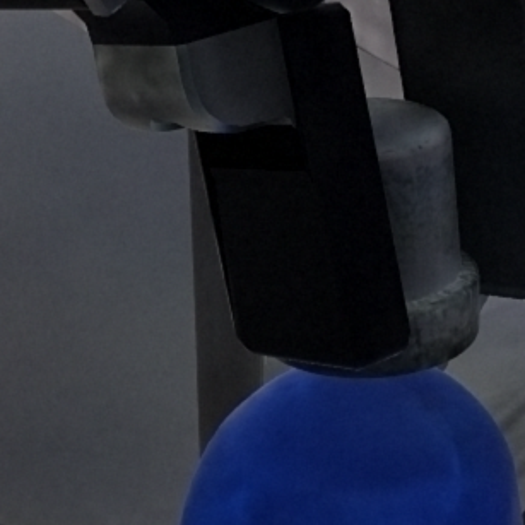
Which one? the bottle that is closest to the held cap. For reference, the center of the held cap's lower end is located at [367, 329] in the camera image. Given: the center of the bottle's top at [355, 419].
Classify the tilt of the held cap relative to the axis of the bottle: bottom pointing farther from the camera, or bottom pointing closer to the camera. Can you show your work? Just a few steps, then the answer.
If it were straight, the held cap would be seen about 46° from end-on
It's seen about 64° from end-on
Its back end leans 64 - 46 = 18° farther from the camera, so its bottom points closer to the camera
=> Closer
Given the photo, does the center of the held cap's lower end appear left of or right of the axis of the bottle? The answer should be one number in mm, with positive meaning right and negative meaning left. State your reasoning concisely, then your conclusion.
Bottom at [367, 329], bottle at [355, 419]
Gap along the axis ≈ 7.6 mm
Pushed straight on, it lands at [366, 377]
Its miss has a component of 9.3 px right
Scale that way ≈ 8.73 px/mm
Offset = 9.3 / 8.73 = 1.1 mm
=> +1.1
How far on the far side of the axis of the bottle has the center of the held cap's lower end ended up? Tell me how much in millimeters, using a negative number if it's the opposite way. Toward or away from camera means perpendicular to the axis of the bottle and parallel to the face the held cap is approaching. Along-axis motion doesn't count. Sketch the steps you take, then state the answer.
Bottom at [367, 329], bottle at [355, 419]
Gap along the axis ≈ 7.6 mm
Pushed straight on, it lands at [366, 377]
Its miss has a component of 42.9 px farther from the camera
Scale that way ≈ 6.26 px/mm
Offset = 42.9 / 6.26 = 6.9 mm
=> +6.9
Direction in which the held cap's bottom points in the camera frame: [0.02, 0.93, 0.36]
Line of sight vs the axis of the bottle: 44°
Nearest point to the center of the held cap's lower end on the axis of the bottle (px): [356, 372]
